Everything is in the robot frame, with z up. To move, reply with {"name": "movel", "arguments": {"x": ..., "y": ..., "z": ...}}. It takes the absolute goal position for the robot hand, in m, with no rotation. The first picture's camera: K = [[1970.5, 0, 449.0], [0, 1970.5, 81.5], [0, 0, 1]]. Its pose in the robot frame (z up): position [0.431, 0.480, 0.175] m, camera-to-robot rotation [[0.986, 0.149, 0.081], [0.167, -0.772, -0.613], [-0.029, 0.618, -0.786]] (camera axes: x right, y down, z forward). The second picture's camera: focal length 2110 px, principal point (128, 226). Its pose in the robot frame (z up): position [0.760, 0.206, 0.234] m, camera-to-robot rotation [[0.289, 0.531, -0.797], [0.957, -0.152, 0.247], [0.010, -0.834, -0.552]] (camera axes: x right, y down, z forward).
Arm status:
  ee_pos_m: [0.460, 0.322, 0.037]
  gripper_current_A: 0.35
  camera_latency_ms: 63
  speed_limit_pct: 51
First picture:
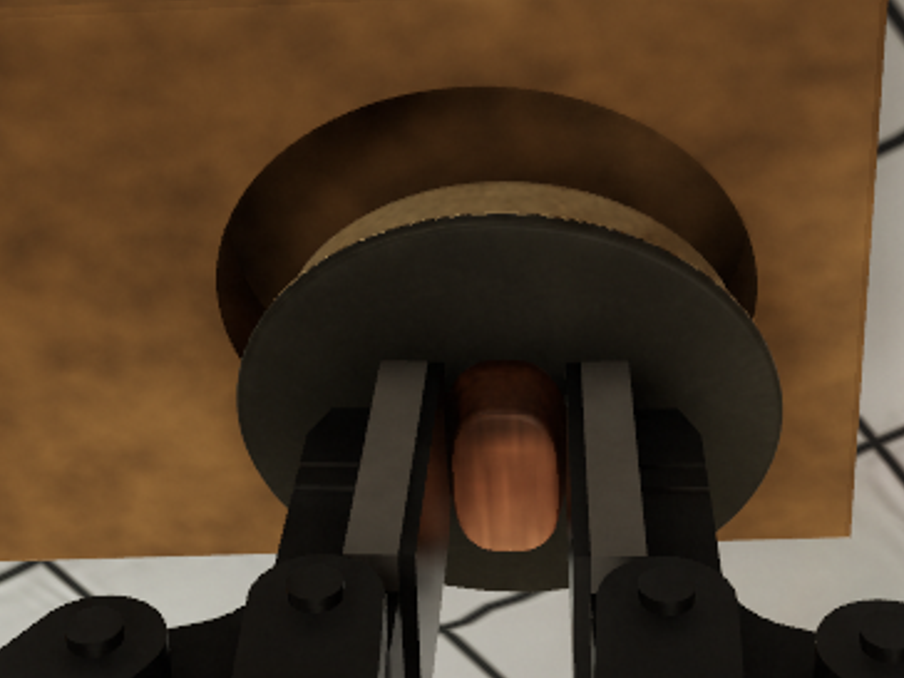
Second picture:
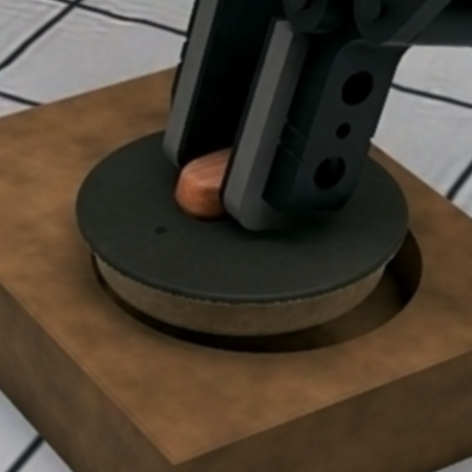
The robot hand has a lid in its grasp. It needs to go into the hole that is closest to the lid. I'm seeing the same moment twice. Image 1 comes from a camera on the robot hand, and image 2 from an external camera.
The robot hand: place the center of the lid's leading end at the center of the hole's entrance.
{"name": "movel", "arguments": {"x": 0.456, "y": 0.327, "z": 0.034}}
